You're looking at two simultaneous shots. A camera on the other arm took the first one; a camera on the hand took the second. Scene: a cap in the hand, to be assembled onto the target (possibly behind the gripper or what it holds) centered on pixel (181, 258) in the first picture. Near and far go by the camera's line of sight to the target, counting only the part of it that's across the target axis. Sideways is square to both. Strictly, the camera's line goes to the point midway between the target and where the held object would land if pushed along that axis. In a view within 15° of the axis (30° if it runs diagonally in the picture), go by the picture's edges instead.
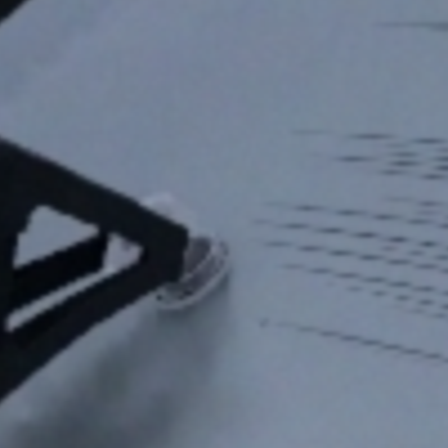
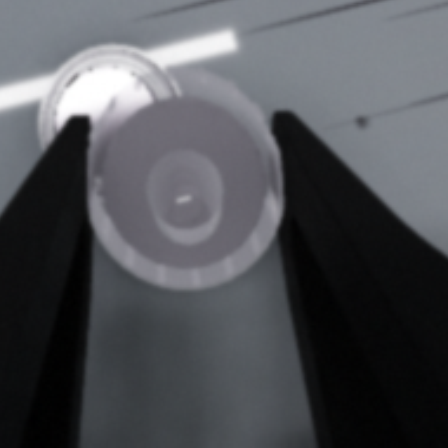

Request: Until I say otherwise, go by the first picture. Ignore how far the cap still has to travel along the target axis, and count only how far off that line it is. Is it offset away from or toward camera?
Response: Toward
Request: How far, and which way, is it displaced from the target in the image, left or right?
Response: 4 mm left
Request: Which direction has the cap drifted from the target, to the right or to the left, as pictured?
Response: It has drifted to the left.
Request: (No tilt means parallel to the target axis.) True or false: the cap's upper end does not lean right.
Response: true
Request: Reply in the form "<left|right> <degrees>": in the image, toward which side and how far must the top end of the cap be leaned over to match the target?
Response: right 17.7
